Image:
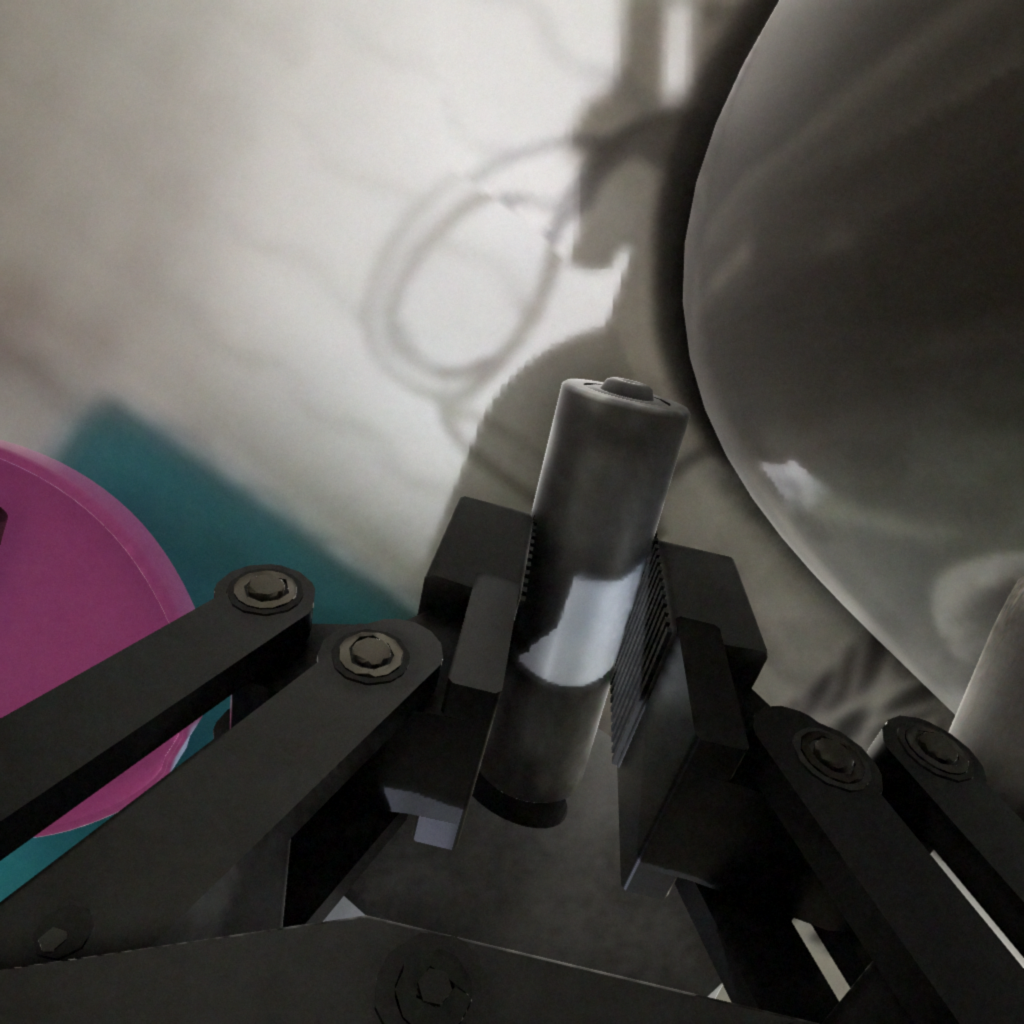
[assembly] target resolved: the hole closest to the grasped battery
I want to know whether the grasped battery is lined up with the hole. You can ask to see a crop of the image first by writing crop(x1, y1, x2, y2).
crop(320, 410, 850, 940)
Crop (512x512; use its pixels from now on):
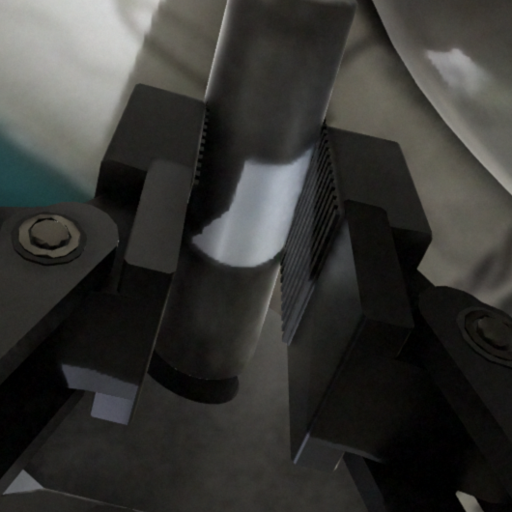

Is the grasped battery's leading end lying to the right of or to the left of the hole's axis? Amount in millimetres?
right, 0.6 mm

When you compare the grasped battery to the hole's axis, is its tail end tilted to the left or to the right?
left

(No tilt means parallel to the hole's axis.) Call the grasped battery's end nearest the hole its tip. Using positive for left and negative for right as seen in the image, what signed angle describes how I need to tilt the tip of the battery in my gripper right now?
8°

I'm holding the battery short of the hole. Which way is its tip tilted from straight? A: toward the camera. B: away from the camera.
B

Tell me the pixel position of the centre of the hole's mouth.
(186, 363)

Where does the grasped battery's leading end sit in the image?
(200, 344)

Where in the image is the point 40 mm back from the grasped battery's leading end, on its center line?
(280, 44)

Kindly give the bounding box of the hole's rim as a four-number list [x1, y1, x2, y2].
[134, 328, 238, 404]

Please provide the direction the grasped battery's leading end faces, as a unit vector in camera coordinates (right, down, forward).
[-0.21, 0.93, 0.30]

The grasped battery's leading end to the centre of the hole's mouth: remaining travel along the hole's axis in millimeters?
3.1 mm

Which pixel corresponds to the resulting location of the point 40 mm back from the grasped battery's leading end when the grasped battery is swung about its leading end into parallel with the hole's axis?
(332, 55)

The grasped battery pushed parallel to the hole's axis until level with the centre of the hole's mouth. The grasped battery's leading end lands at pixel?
(191, 364)
